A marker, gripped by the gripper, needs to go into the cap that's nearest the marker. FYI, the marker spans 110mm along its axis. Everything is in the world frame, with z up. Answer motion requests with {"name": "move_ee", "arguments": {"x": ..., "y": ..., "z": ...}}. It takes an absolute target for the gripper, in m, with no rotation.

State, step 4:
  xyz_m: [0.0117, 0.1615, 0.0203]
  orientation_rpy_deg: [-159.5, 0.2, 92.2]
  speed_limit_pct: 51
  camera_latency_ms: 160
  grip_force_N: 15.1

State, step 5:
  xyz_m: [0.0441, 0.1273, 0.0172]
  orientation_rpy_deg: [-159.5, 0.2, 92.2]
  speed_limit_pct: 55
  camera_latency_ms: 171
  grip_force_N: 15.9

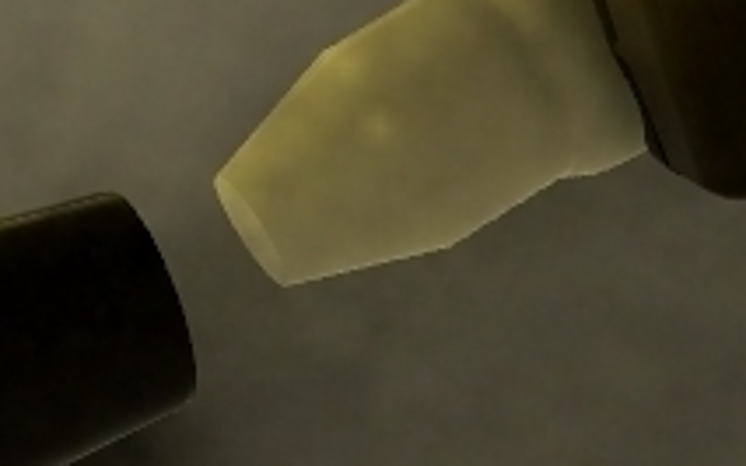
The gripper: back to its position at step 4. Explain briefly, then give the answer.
Now at [0.0441, 0.1273, 0.0172]
Move by [-0.0324, 0.0342, 0.0031]
x: 0.0441 - 0.0324 = 0.0117
y: 0.1273 + 0.0342 = 0.1615
z: 0.0172 + 0.0031 = 0.0203
Answer: {"name": "move_ee", "arguments": {"x": 0.0117, "y": 0.1615, "z": 0.0203}}
